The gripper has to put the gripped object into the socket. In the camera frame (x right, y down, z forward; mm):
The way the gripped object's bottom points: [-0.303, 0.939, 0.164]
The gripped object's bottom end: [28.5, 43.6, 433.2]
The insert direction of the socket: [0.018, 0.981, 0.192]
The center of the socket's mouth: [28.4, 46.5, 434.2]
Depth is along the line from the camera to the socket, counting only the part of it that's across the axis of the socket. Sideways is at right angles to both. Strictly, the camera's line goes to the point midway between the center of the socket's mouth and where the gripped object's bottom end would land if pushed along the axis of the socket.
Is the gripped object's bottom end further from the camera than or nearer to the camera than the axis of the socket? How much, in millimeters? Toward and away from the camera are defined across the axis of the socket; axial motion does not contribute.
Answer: 0 mm
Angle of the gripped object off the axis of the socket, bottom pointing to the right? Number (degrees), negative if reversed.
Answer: -19
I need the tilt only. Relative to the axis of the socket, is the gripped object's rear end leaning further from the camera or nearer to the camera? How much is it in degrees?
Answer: further, 2°
